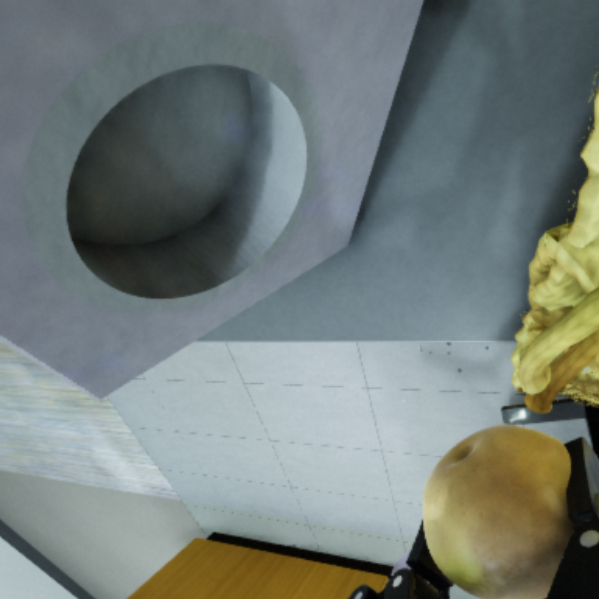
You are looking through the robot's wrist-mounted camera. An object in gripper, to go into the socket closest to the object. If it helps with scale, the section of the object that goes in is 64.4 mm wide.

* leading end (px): (459, 451)
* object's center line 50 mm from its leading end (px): (531, 542)
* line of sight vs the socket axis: 59 degrees
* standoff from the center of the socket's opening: 99.4 mm
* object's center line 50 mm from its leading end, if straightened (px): (541, 534)
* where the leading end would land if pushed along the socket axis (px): (231, 220)
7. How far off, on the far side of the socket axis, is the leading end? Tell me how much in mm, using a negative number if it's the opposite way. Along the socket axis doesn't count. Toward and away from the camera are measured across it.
8.2
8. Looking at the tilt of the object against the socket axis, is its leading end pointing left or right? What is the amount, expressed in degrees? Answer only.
right, 6 degrees
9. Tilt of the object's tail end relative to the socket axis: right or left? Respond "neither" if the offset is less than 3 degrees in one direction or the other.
left
